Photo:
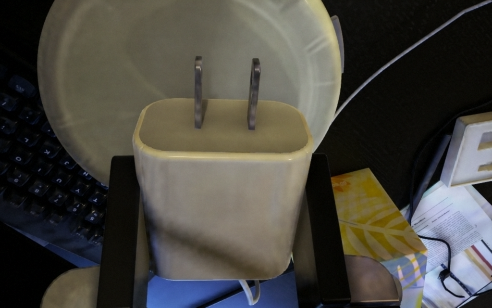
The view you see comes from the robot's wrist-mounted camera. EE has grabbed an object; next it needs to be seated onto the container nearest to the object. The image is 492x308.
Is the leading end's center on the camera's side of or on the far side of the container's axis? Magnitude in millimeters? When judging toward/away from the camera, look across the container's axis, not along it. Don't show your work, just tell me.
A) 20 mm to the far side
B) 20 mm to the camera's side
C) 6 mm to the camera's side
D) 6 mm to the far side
D
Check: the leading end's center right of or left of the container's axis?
Right
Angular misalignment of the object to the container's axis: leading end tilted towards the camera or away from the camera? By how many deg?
Away, 1 deg
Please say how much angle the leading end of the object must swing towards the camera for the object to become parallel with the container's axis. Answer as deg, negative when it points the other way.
1
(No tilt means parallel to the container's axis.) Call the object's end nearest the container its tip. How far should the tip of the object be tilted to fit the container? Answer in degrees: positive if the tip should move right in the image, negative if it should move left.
-5°
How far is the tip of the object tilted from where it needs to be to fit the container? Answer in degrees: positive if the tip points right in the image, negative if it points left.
+5°
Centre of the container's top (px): (200, 102)
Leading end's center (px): (221, 160)
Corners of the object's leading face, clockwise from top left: (162, 94), (285, 99), (269, 212), (168, 211)
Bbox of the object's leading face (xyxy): [162, 94, 285, 212]
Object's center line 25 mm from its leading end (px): (222, 218)
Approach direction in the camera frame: [-0.15, -0.57, 0.81]
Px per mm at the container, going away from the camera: 2.6
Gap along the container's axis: 28 mm
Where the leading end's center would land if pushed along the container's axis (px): (213, 115)
